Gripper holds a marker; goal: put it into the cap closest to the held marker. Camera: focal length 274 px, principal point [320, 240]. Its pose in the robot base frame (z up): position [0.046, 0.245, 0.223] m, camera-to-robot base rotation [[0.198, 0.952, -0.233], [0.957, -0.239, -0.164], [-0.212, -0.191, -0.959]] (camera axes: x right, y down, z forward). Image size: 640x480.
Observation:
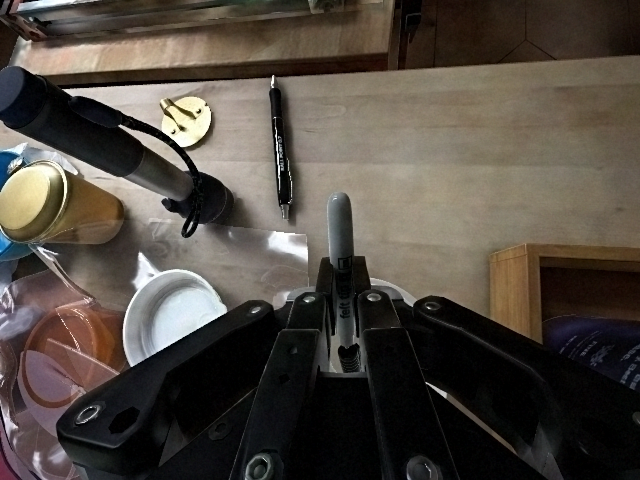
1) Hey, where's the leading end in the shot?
[346, 347]

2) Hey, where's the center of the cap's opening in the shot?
[347, 350]

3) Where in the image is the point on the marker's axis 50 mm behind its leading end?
[343, 289]

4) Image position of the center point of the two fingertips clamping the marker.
[343, 274]

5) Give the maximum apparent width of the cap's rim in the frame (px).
17 px

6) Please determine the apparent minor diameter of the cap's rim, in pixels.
15 px

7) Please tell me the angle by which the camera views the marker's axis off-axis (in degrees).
34.3°

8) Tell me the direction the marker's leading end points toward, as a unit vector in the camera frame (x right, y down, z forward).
[0.09, 0.83, 0.56]

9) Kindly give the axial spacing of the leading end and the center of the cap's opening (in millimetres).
2.8 mm

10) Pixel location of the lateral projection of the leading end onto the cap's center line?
[346, 347]

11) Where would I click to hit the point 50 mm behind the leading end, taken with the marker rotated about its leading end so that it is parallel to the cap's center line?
[333, 288]

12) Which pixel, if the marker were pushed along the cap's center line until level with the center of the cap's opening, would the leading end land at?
[347, 350]

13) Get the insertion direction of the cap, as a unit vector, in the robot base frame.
[0.70, -0.10, -0.70]

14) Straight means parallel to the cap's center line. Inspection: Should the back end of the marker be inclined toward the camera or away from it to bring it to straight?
The back end should be inclined 2.3° away from the camera.

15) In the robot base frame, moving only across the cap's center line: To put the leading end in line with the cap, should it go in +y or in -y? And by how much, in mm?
-y, 0.1 mm

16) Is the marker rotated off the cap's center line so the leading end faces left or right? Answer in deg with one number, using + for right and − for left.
-5.7

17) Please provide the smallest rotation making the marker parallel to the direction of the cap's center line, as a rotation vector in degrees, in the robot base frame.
[4, -2, 4]

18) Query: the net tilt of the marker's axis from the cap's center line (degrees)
6.1°
